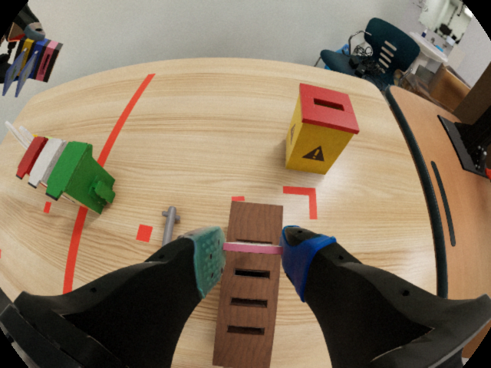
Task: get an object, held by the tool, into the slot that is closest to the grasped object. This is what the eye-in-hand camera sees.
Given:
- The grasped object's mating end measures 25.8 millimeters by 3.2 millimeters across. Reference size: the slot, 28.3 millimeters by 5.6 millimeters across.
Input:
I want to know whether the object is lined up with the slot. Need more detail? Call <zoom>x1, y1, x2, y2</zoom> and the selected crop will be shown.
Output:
<zoom>190, 180, 290, 280</zoom>
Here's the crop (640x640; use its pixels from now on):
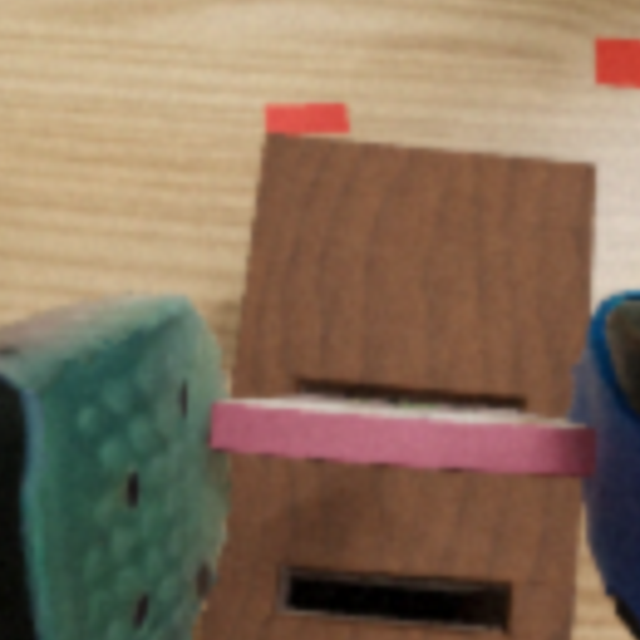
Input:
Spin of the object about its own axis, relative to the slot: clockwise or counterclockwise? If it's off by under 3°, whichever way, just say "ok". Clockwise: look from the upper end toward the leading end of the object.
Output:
ok
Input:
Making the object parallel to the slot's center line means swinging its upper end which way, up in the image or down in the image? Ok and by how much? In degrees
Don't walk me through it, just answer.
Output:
10° up
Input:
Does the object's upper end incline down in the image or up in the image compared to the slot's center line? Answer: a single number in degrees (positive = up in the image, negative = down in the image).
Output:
-10
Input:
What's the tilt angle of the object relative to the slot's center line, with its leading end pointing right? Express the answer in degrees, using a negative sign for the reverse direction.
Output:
4
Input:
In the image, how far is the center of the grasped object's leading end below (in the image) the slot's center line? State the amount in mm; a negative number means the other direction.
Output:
0.3
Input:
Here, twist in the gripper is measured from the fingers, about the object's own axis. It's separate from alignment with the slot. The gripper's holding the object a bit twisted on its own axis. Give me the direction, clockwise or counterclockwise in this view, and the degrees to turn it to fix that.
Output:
Counterclockwise, 6°
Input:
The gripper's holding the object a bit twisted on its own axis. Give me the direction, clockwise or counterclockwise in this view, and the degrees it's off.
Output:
Clockwise, 6°
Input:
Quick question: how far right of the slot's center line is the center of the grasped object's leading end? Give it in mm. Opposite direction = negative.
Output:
-0.3
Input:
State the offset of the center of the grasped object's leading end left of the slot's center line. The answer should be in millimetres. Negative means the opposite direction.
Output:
0.3
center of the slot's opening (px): (409, 415)
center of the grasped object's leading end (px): (407, 415)
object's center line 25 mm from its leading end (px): (406, 420)
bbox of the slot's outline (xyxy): [293, 379, 523, 448]
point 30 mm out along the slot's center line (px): (429, 372)
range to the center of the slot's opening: 16.3 cm
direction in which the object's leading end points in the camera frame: [0.05, 0.28, 0.96]
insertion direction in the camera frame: [-0.03, 0.44, 0.90]
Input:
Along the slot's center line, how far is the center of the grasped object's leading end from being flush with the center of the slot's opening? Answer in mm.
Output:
Can't tell exactly from nearly end-on: probably 0 to 8 mm. A side view would help.
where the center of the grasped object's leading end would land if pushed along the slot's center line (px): (406, 417)
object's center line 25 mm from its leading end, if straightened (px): (424, 380)
